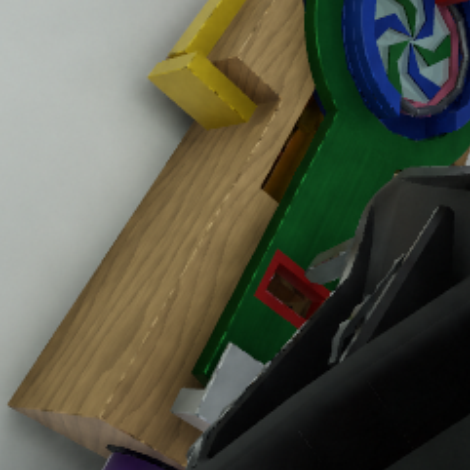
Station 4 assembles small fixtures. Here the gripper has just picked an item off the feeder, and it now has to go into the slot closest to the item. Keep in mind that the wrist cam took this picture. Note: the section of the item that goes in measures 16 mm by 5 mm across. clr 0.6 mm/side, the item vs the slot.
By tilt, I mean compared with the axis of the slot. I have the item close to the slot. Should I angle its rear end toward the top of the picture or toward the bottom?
Bottom

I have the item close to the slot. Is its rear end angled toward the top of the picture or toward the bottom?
Top

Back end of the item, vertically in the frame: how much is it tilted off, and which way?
15°, up

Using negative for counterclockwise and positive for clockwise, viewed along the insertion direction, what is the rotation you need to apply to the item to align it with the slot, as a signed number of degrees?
-16°

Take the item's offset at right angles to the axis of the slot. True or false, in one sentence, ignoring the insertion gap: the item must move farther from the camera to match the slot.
True, it must move farther from the camera.

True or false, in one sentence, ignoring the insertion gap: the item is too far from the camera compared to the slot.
False, it is not too far from the camera.

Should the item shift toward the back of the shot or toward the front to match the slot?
Toward the back

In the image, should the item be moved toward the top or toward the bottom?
Bottom

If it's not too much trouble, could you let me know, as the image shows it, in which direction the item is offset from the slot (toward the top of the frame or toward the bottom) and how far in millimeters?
Toward the top of the frame, 1 mm

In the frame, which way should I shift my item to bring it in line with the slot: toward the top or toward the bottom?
bottom
